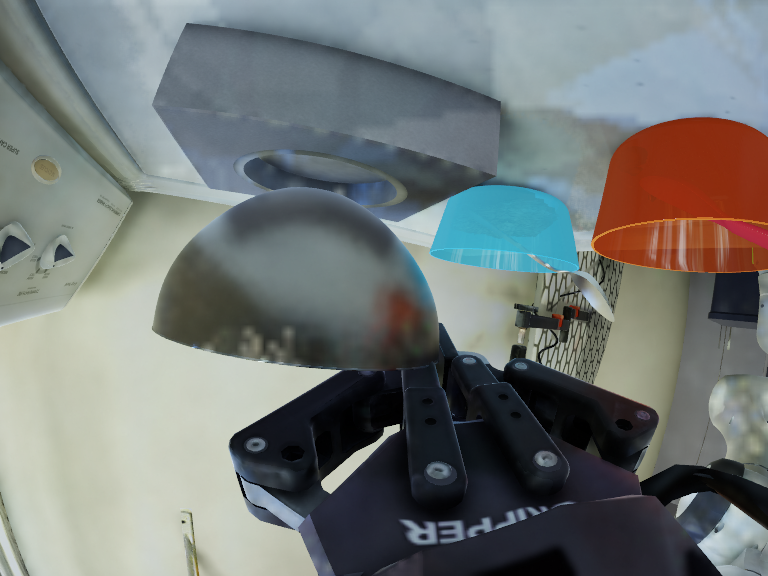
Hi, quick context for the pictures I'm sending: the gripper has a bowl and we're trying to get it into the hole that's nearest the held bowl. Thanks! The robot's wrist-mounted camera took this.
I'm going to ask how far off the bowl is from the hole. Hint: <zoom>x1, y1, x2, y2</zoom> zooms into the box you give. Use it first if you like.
<zoom>140, 0, 570, 430</zoom>
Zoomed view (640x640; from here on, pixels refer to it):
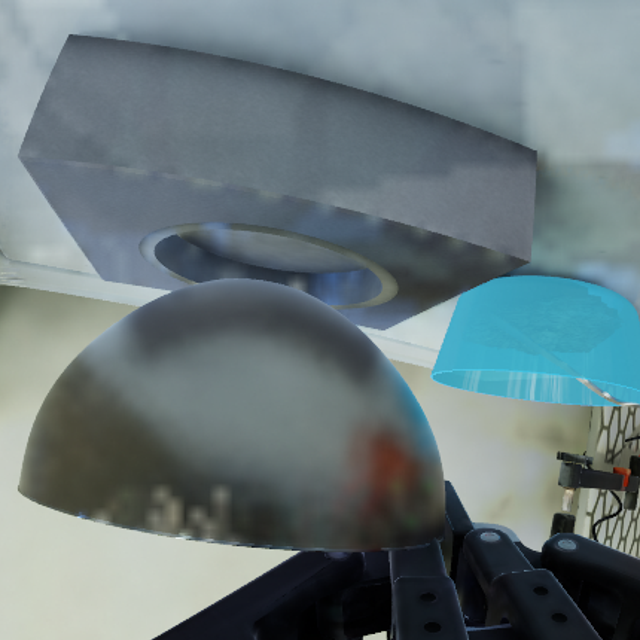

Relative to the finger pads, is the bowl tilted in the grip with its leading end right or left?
Right

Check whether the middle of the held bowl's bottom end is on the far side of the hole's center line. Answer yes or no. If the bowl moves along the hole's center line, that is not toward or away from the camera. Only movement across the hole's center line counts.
No

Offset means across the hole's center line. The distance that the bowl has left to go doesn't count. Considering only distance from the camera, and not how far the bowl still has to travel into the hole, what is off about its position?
It is too close to the camera

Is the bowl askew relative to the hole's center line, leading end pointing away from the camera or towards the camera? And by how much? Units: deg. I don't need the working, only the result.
Away, 3°

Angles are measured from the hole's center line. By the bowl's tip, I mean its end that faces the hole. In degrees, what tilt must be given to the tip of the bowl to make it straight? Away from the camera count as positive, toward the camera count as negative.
-3°

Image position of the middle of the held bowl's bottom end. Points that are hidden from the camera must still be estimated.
[261, 297]

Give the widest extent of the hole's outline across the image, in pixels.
231 px

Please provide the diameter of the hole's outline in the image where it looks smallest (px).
65 px

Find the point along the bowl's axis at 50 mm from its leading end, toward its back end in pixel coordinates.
[236, 465]

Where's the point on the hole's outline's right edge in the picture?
[378, 295]

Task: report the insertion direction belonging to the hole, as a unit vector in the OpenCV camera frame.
[0.15, -0.99, 0.03]

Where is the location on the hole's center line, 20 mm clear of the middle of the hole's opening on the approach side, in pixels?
[257, 329]

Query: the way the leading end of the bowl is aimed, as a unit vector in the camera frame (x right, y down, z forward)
[0.13, -0.99, 0.07]

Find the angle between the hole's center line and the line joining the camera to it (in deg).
74°

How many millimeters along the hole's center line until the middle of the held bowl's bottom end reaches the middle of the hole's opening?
14.6 mm

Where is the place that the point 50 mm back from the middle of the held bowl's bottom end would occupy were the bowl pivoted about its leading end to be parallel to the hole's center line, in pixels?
[234, 464]
